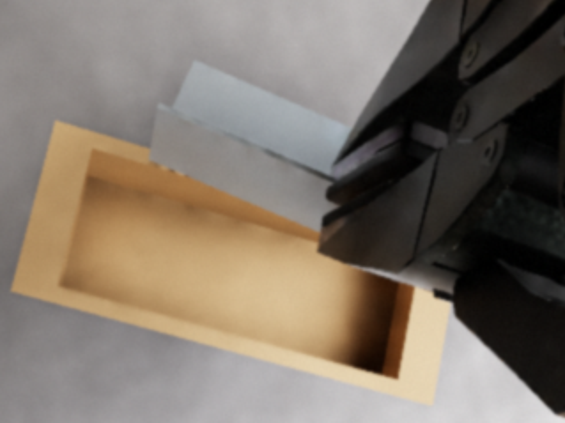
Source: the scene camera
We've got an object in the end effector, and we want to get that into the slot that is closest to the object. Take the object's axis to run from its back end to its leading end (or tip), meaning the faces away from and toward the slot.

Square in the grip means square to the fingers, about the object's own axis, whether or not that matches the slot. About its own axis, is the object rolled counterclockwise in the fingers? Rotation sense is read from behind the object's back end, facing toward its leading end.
No
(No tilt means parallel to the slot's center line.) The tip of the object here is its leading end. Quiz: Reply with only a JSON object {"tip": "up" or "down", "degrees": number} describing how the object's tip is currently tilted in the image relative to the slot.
{"tip": "down", "degrees": 2}
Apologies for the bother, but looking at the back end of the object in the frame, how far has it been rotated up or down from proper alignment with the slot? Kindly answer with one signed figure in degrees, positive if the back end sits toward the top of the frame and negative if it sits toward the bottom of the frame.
+2°
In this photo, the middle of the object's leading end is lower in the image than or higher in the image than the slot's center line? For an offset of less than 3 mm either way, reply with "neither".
Higher
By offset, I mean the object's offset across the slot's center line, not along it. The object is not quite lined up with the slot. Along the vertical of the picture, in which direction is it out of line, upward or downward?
Upward
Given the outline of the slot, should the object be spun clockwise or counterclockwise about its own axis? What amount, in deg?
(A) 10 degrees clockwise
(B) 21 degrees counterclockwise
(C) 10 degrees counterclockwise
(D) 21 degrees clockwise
C
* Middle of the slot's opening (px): (247, 265)
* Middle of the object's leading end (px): (323, 175)
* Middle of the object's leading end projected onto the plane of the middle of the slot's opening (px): (295, 212)
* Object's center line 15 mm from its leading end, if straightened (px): (352, 136)
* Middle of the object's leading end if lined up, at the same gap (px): (273, 231)
